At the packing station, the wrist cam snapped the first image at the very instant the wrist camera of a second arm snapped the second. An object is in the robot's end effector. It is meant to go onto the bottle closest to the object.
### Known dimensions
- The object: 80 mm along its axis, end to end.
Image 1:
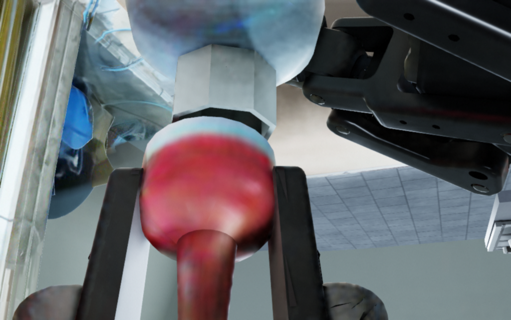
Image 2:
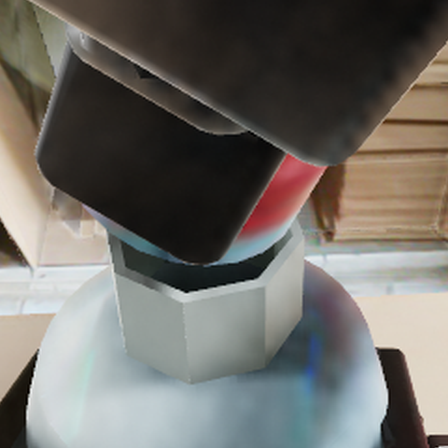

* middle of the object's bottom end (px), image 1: (210, 164)
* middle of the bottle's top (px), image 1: (222, 130)
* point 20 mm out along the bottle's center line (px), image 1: (219, 211)
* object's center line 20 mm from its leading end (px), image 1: (207, 234)
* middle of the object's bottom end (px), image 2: (188, 163)
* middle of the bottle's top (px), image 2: (203, 226)
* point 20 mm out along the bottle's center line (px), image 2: (195, 97)
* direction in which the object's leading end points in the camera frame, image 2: [-0.41, 0.64, 0.65]
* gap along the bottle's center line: 7.8 mm
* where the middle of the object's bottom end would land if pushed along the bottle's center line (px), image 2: (192, 209)
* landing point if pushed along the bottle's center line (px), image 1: (211, 134)
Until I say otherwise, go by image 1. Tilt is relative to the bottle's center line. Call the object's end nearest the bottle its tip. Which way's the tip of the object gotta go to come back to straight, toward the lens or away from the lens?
Toward
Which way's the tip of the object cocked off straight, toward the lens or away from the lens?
Away
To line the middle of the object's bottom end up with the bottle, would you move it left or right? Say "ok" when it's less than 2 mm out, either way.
right
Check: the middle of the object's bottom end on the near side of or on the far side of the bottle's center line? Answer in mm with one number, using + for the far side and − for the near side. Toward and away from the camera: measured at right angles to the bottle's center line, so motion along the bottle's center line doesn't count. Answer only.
2.8
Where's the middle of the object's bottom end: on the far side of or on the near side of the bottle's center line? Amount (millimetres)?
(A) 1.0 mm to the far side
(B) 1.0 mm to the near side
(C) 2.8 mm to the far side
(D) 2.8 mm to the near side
C
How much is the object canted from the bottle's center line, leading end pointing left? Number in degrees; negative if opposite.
0
